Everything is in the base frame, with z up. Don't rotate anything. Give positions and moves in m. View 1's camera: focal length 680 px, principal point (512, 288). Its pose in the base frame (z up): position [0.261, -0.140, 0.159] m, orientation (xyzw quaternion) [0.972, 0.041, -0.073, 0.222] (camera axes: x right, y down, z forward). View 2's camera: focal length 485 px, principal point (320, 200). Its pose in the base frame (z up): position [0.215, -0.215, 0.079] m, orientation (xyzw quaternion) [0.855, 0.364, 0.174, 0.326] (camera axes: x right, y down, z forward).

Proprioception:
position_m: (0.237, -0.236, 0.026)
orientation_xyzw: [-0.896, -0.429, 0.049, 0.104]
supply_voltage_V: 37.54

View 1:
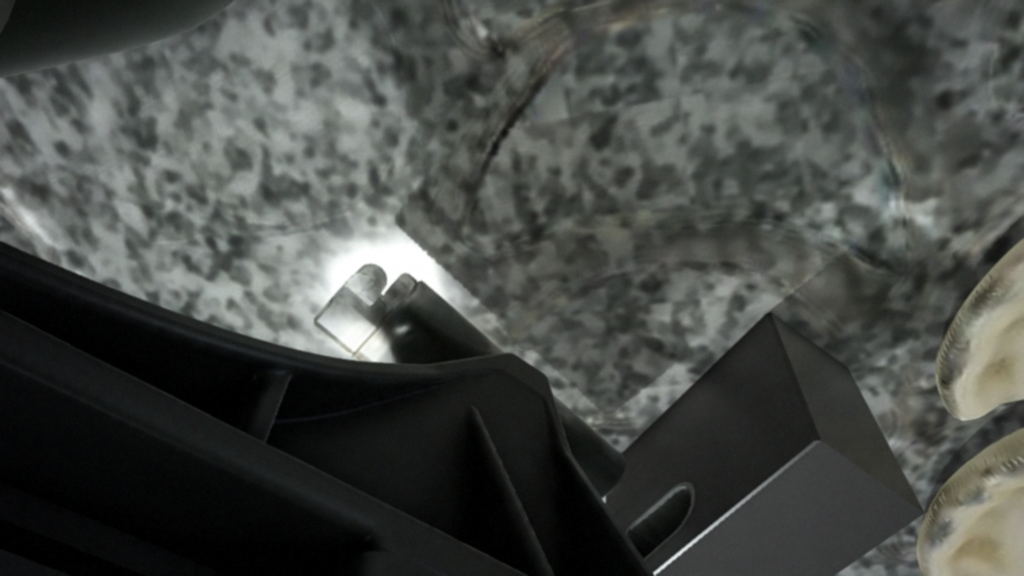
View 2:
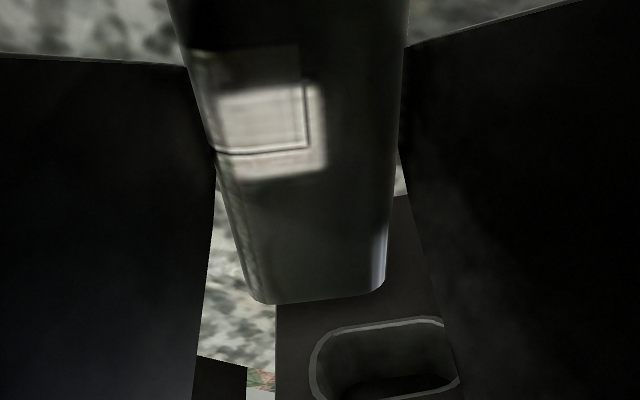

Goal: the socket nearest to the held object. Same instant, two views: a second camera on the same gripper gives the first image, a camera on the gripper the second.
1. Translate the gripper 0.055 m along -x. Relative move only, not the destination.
(-0.055, 0.000, 0.000)
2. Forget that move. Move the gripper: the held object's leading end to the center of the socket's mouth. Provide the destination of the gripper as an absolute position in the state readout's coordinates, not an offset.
(0.251, -0.233, 0.038)
